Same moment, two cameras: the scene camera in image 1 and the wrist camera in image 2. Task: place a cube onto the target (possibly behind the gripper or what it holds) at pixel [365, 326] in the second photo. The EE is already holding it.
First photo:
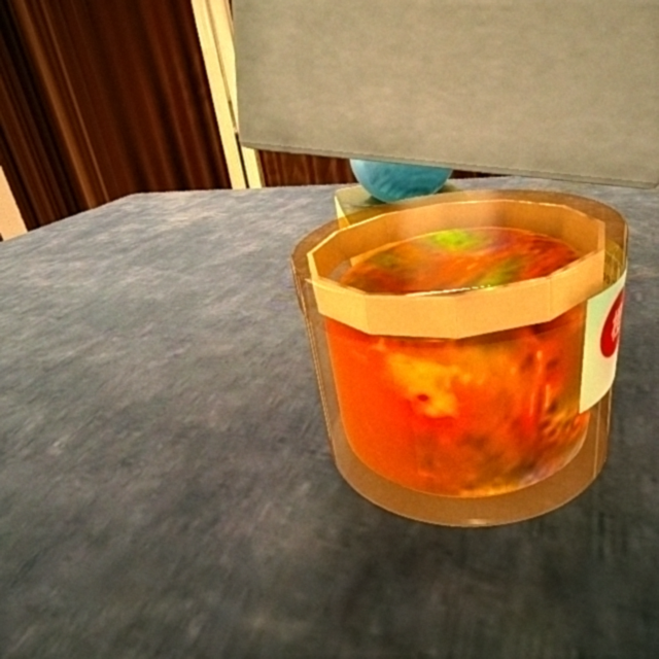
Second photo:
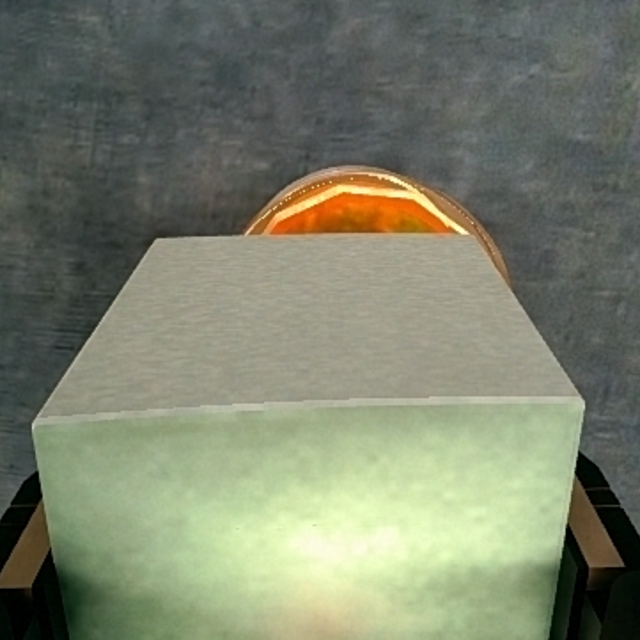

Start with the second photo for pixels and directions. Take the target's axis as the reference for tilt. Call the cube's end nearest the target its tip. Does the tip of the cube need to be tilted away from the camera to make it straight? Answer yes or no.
yes
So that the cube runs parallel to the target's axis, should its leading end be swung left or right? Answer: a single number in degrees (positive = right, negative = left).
-1
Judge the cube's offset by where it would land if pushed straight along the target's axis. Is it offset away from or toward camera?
Away
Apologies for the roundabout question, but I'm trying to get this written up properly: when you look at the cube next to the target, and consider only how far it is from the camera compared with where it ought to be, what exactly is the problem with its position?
It's too far from the camera
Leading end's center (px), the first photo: (450, 134)
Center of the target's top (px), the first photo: (447, 229)
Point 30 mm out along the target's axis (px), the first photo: (439, 109)
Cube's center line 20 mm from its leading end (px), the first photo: (464, 33)
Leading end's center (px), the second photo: (319, 373)
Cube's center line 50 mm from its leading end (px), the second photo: (319, 525)
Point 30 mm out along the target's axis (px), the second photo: (373, 361)
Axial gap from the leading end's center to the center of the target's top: 25.6 mm
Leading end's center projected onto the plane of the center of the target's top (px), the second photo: (318, 341)
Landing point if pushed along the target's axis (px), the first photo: (457, 244)
